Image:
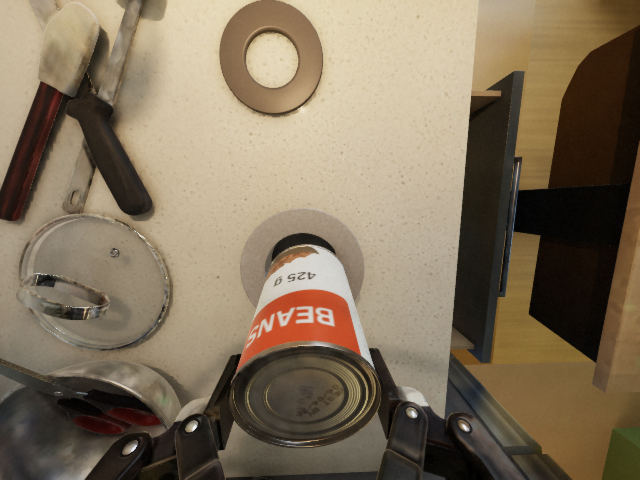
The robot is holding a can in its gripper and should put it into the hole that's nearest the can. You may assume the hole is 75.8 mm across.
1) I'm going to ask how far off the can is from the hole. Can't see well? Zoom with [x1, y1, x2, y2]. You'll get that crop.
[190, 200, 430, 440]
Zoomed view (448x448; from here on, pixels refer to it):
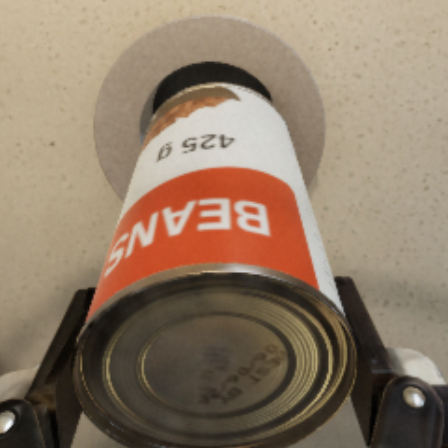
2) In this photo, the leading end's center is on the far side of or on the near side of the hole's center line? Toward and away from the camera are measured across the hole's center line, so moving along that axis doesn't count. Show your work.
Leading end at [218, 150], hole at [210, 132]
Gap along the axis ≈ 12.5 mm
Pushed straight in, it lands at [218, 142]
Its miss has a component of 10.0 px to the far side
Scale that way ≈ 1.8 px/mm
Offset = 10.0 / 1.8 = 5.6 mm
Answer: Far side
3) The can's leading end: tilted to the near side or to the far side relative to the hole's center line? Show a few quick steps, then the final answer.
If it were straight, the can would be seen about 19° from end-on
It's seen about 32° from end-on
Its tail end leans 32 - 19 = 13° to the far side, so its leading end points to the near side
Answer: Near side
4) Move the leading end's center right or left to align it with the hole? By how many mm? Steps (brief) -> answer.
Leading end at [218, 150], hole at [210, 132]
Gap along the axis ≈ 12.5 mm
Pushed straight in, it lands at [218, 142]
Its miss has a component of 9.0 px right
Scale that way ≈ 1.86 px/mm
Offset = 9.0 / 1.86 = 4.8 mm
Answer: Left, 4.8 mm
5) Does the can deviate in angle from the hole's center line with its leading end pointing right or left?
Left
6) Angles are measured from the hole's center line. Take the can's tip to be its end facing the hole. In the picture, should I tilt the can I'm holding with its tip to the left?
No
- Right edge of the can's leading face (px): [290, 155]
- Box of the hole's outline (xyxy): [139, 61, 281, 198]
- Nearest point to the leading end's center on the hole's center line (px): [209, 139]
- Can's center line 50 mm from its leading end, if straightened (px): [215, 192]
